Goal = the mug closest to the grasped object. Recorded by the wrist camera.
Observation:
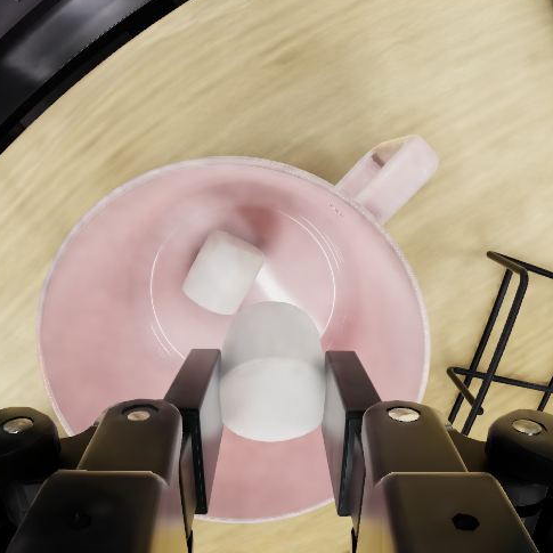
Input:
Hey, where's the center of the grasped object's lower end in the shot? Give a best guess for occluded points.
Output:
(271, 339)

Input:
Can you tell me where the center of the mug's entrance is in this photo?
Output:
(226, 369)

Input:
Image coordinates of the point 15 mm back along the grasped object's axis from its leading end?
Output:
(271, 369)

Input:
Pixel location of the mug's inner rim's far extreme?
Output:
(214, 512)

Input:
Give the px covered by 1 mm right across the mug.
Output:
3.2

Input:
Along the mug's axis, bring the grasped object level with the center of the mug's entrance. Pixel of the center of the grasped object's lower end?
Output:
(271, 335)

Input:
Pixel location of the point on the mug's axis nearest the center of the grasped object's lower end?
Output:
(225, 373)

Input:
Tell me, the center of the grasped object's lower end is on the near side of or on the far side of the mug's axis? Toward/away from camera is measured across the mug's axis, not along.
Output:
near side

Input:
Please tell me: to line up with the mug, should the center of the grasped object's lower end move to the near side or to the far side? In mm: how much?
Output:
far side, 13 mm

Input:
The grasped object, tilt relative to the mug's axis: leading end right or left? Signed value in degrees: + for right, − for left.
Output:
-2

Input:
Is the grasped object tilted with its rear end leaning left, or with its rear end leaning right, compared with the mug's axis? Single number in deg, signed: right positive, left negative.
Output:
2

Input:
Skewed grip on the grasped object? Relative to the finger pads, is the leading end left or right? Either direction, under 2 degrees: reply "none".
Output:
none

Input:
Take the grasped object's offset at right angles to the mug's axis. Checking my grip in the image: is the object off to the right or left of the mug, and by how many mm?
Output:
Right, 12 mm

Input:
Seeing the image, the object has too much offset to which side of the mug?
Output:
The right

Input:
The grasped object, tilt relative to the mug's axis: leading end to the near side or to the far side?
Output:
near side
